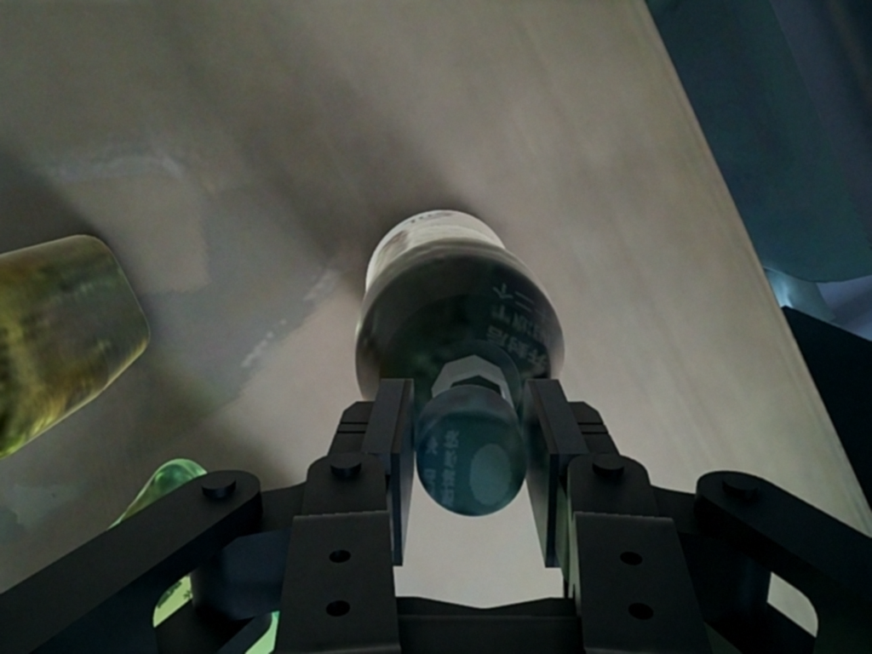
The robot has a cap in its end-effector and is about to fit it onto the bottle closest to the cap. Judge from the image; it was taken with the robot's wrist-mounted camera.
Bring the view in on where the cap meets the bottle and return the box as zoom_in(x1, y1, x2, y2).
zoom_in(350, 300, 550, 500)
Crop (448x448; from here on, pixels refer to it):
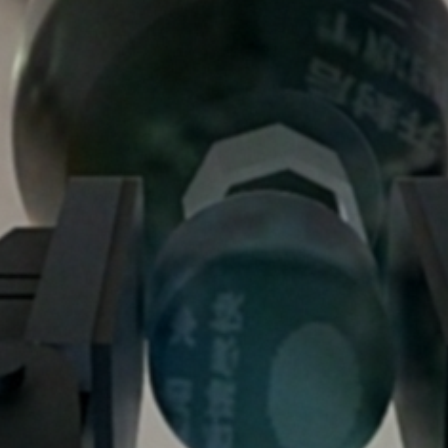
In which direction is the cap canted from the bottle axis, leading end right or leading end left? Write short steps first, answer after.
Leading end at (265, 305)
10 mm back along its center line: (269, 349)
If it were straight, that would be at (275, 348)
The difference has a component of 6.1 px left
At about 10.8 px/mm, that's 6.1 / 10.8 = 0.6 mm
Its rear end leans asin(0.6 / 10) = 3° that way, so its leading end points right
Answer: right
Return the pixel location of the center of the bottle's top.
(278, 241)
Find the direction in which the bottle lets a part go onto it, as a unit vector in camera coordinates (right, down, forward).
[-0.05, -0.25, 0.97]
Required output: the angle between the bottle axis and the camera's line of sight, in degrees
21
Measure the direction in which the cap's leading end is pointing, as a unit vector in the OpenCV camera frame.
[0.00, -0.26, 0.97]
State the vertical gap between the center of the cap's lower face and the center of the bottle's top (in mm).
17.7
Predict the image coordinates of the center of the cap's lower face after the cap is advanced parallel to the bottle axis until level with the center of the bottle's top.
(250, 242)
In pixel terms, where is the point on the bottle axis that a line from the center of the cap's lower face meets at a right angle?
(296, 304)
